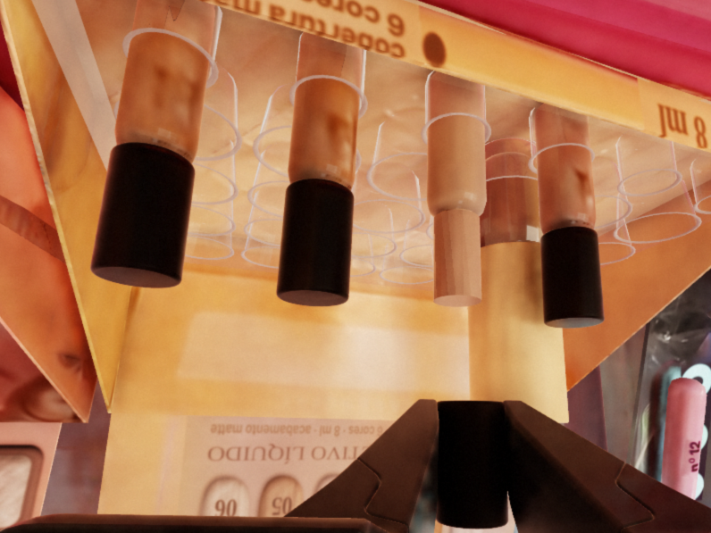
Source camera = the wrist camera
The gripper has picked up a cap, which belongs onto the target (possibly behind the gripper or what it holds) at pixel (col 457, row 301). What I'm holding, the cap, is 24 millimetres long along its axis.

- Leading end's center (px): (470, 401)
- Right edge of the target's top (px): (481, 300)
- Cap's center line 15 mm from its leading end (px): (471, 475)
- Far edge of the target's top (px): (457, 306)
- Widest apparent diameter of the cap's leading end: 68 px
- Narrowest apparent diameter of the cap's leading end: 3 px
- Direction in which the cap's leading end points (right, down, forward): [0.01, -0.96, 0.27]
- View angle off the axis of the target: 76°
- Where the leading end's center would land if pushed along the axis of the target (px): (468, 301)
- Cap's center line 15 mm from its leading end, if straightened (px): (471, 475)
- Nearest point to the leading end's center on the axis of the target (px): (458, 401)
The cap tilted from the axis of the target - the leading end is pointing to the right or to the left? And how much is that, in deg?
0°
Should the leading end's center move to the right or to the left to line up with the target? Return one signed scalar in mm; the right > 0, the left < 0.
-2.5
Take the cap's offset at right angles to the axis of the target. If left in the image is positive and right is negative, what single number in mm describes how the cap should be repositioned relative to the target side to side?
+2.5 mm
